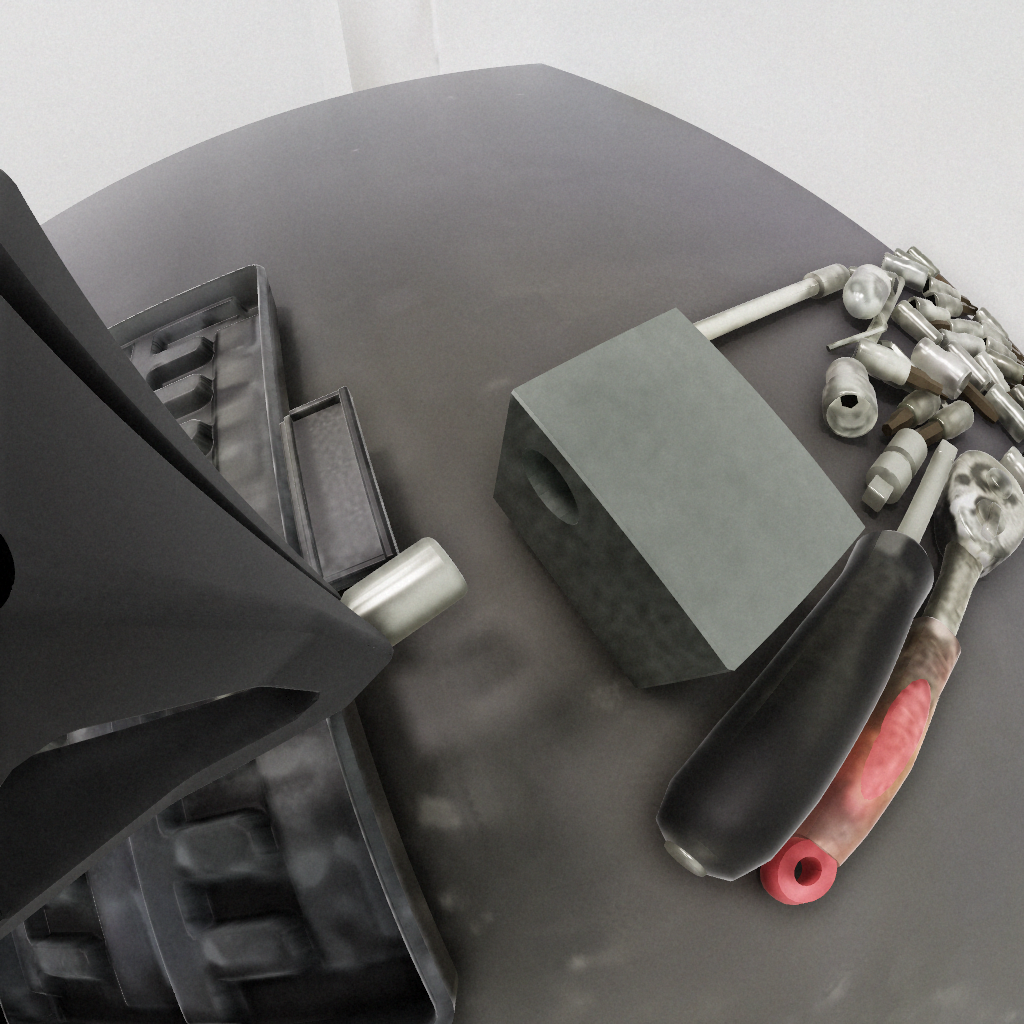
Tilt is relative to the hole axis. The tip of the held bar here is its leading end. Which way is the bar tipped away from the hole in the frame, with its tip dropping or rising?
rising
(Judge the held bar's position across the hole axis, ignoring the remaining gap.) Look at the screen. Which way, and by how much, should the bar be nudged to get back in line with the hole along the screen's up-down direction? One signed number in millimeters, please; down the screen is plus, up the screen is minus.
-1.6 mm
